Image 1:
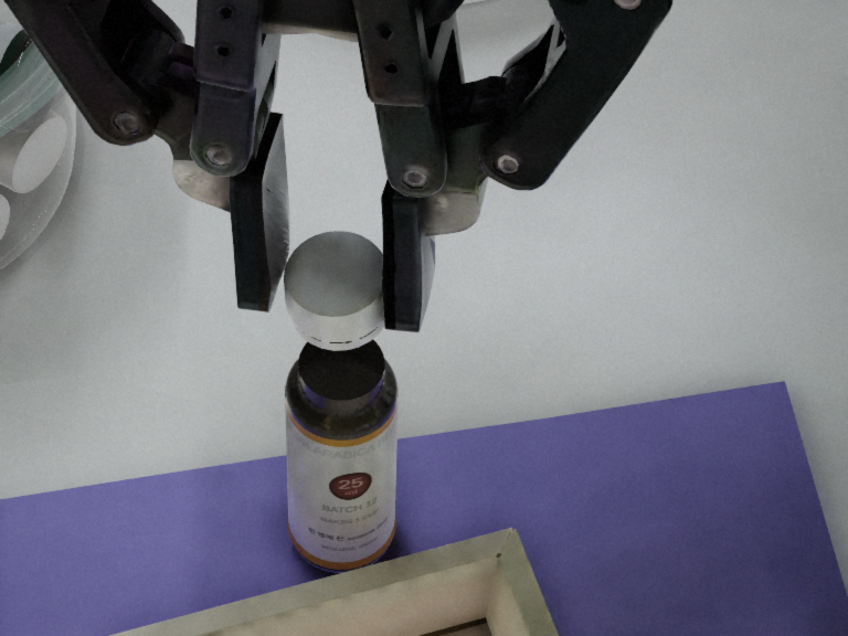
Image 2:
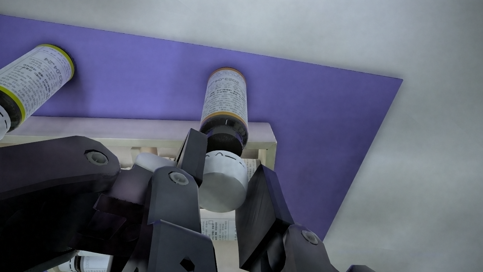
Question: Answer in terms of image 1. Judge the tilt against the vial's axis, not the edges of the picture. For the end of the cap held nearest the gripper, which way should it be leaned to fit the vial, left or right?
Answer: right
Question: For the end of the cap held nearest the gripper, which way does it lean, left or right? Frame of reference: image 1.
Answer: left
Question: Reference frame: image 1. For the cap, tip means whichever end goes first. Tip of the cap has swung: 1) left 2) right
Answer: 2
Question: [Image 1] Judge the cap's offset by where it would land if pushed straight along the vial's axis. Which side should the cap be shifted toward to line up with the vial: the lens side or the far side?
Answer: the lens side
